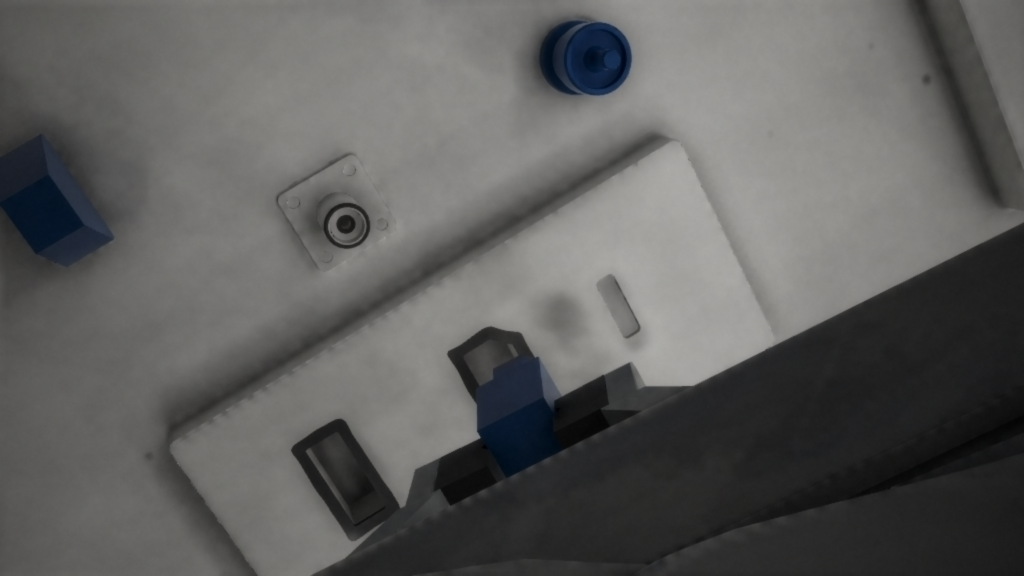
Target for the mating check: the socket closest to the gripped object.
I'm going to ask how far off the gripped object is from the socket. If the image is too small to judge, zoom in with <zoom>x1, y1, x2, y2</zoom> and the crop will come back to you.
<zoom>410, 240, 660, 490</zoom>
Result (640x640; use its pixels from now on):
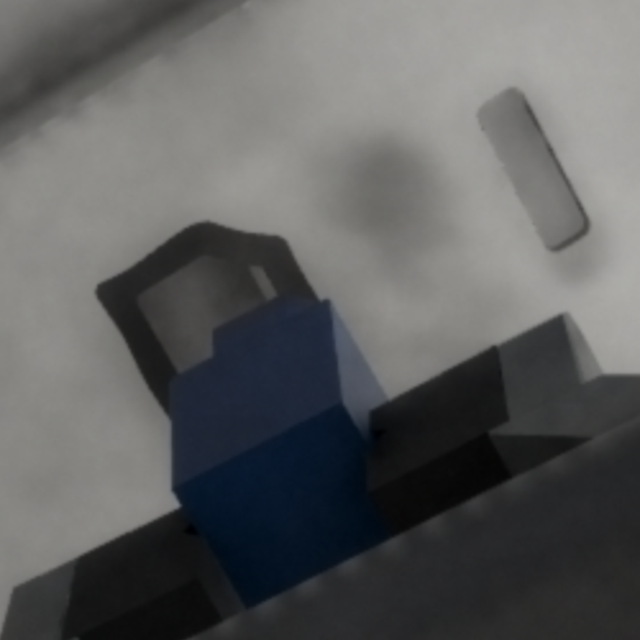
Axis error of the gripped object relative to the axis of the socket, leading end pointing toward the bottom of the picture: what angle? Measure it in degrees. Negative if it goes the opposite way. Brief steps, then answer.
Leading end at (317,401)
20 mm back along its center line: (331,529)
If it were straight, that would be at (402,494)
The difference has a component of 31.7 px toward the bottom of the picture
At about 14.75 px/mm, that's 31.7 / 14.75 = 2.1 mm
Its tail end leans asin(2.1 / 20) = 6° that way, so its leading end points toward the top of the picture
Final answer: -6
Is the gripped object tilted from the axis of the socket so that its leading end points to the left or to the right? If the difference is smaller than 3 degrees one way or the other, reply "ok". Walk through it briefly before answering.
Leading end at (317,401)
20 mm back along its center line: (331,529)
If it were straight, that would be at (402,494)
The difference has a component of 67.5 px to the left
At about 14.99 px/mm, that's 67.5 / 14.99 = 4.5 mm
Its tail end leans asin(4.5 / 20) = 13° that way, so its leading end points to the right
Final answer: Right
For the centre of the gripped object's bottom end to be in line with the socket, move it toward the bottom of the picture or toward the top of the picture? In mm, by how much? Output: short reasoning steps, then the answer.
Leading end at (317,401), socket at (243,360)
Gap along the axis ≈ 23.1 mm
Pushed straight in, it lands at (237,312)
Its miss has a component of 48.2 px toward the top of the picture
Scale that way ≈ 12.26 px/mm
Offset = 48.2 / 12.26 = 3.9 mm
Final answer: Down, 3.9 mm
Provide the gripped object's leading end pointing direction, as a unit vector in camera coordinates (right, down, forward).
[-0.03, -0.32, 0.95]
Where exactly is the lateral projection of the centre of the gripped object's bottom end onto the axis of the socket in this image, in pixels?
(323,453)
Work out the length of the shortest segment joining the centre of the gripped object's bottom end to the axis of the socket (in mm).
4.0 mm
